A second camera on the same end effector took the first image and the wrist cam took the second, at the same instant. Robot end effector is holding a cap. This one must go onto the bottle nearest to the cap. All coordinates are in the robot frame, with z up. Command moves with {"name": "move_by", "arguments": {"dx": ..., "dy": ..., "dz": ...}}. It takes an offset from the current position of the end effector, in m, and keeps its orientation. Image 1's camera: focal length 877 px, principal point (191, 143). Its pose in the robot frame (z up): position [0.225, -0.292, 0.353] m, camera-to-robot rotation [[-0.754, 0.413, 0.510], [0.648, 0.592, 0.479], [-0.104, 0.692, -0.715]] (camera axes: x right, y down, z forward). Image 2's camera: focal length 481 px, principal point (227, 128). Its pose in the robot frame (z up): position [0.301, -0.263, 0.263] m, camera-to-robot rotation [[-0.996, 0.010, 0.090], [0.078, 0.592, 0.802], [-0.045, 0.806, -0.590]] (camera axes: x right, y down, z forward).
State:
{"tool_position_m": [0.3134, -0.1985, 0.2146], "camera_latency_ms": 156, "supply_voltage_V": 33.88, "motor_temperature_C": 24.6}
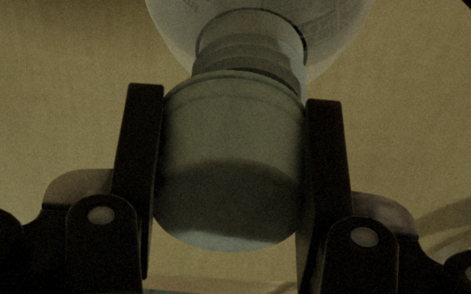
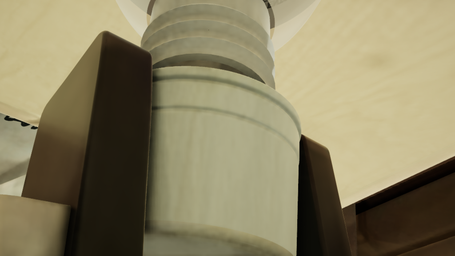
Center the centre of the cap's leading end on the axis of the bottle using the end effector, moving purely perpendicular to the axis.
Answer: {"name": "move_by", "arguments": {"dx": 0.0012, "dy": 0.0054, "dz": 0.0000}}
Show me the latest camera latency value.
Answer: 156 ms
